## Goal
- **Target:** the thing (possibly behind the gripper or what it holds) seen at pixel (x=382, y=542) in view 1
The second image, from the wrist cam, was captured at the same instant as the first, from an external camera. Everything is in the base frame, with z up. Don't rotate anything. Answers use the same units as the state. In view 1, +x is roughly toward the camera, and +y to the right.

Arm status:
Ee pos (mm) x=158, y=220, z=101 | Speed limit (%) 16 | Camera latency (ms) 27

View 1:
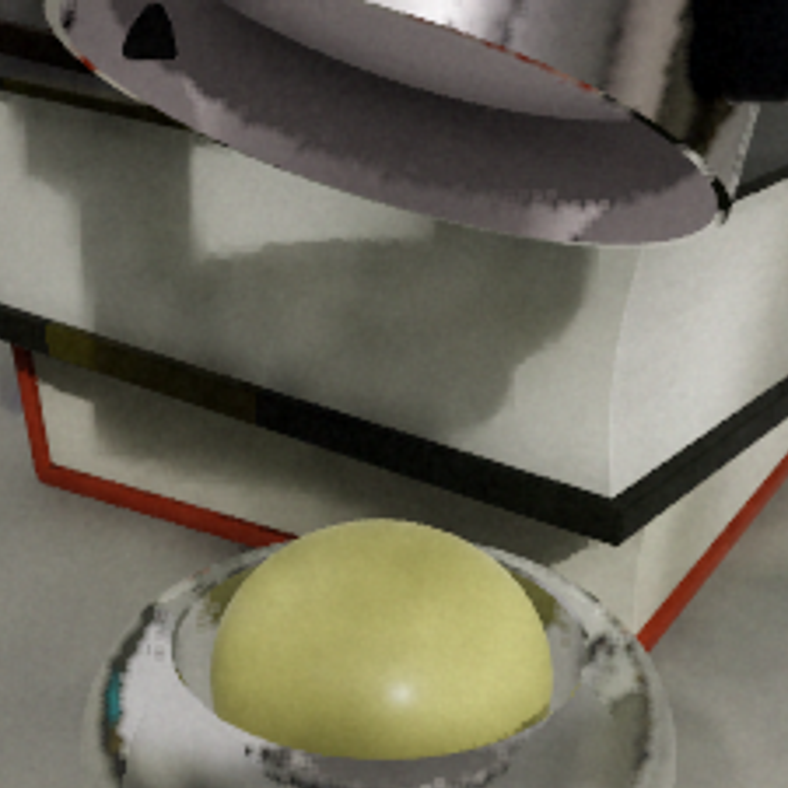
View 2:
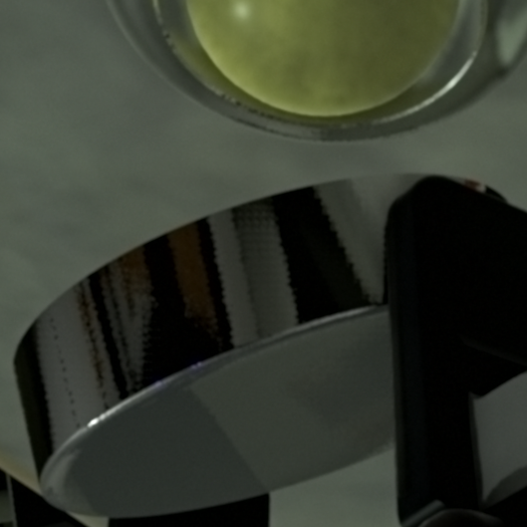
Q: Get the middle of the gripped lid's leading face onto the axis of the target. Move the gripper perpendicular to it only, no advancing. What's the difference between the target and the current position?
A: x=0, y=-2, z=0
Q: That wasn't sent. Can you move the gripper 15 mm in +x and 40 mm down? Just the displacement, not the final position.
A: x=15, y=0, z=-40
